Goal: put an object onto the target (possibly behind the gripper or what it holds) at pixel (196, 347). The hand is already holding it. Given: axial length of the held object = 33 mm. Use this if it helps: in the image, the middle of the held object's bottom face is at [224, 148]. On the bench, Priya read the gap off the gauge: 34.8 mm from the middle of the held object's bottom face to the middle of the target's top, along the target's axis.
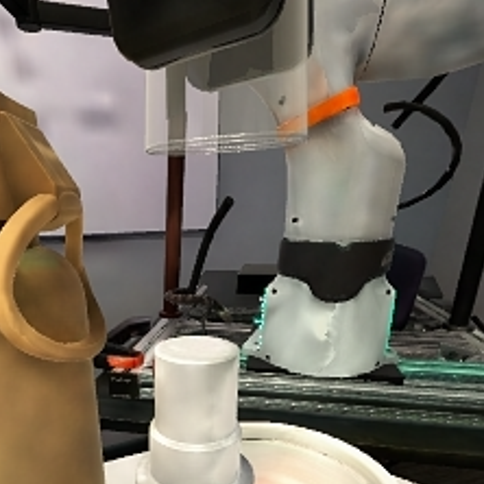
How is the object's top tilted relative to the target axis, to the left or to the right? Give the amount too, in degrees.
2 degrees left
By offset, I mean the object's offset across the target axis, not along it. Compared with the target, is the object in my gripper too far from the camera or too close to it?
It's too far from the camera.
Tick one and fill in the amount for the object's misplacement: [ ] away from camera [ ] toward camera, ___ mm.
Away from camera, 3 mm
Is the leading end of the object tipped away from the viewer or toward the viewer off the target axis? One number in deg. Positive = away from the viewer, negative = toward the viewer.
+4
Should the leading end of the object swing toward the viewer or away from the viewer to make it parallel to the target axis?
Toward
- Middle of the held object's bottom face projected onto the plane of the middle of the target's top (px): [217, 343]
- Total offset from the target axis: 5 mm
